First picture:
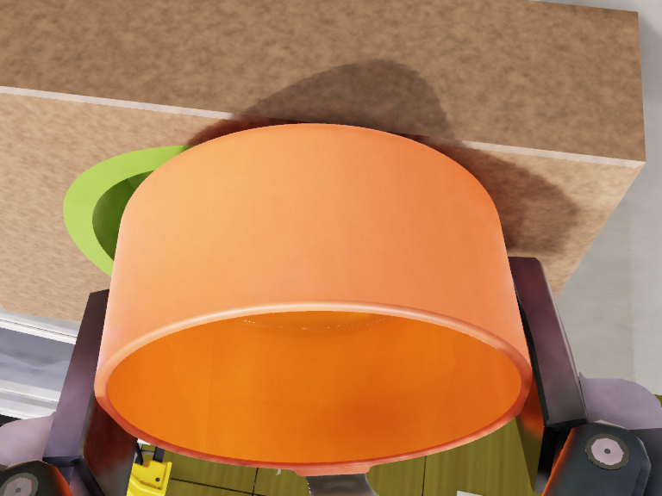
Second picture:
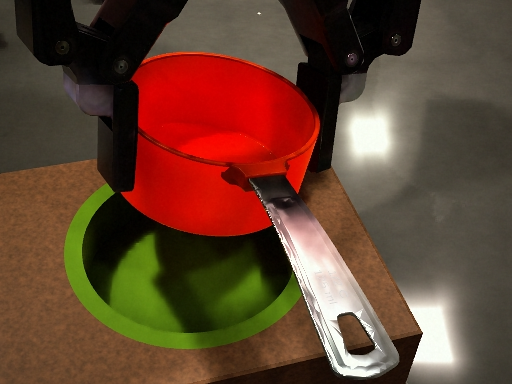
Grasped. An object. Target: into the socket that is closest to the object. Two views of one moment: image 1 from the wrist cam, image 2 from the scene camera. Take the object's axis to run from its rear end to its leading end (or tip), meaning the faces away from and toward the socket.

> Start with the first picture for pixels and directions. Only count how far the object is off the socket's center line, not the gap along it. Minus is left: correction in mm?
-9.3 mm

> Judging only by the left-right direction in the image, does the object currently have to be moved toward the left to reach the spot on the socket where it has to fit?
Yes

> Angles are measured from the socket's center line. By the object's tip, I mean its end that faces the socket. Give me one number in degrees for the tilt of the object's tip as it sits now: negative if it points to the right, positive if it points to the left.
+8.3°

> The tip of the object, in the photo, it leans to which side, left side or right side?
left

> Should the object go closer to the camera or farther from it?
Farther

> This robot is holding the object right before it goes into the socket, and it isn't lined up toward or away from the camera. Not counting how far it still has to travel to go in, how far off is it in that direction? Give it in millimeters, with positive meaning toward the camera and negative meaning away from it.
+27.5 mm

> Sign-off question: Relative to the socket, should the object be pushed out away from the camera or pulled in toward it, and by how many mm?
Out away from the camera, 27.5 mm

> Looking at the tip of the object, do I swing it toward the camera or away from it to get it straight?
Toward
